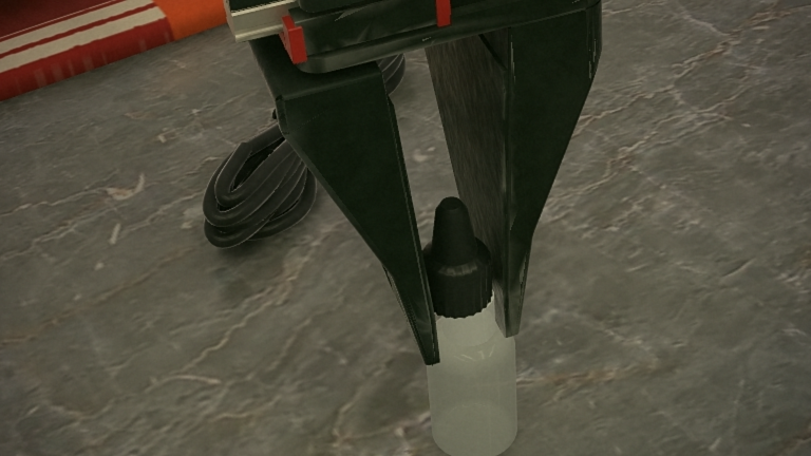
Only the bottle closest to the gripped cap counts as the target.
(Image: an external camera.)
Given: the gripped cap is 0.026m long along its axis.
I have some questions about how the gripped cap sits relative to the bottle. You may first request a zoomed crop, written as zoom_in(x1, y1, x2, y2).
zoom_in(340, 150, 550, 360)
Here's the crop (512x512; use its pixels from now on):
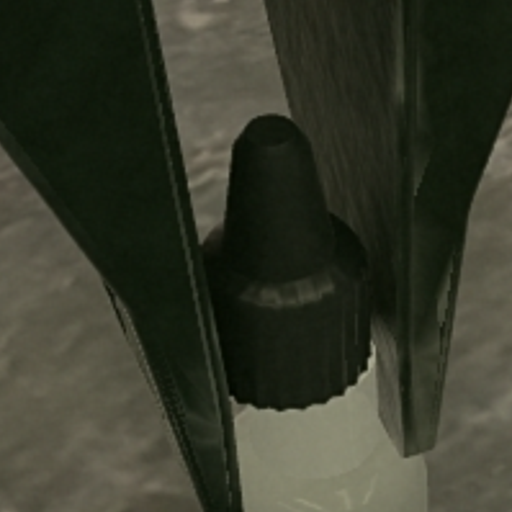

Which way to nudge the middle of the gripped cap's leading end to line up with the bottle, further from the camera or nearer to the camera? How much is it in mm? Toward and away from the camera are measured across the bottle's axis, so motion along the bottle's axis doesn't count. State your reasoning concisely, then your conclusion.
Bottom at [286, 354], bottle at [310, 355]
Gap along the axis ≈ 0.8 mm
Pushed straight on, it lands at [286, 361]
Its miss has a component of 4.6 px nearer to the camera
Scale that way ≈ 7.59 px/mm
Offset = 4.6 / 7.59 = 0.6 mm
So: further, 0.6 mm

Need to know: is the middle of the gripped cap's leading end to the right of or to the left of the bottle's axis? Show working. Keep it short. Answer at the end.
Bottom at [286, 354], bottle at [310, 355]
Gap along the axis ≈ 0.8 mm
Pushed straight on, it lands at [286, 361]
Its miss has a component of 23.4 px to the left
Scale that way ≈ 11.24 px/mm
Offset = 23.4 / 11.24 = 2.1 mm
So: left
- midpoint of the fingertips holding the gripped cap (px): [266, 394]
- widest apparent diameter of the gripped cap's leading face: 171 px
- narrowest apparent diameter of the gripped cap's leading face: 114 px
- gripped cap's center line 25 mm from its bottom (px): [270, 134]
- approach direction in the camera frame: [0.07, 0.76, 0.64]
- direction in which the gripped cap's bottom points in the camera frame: [0.07, 0.77, 0.63]
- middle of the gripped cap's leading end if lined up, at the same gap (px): [309, 348]
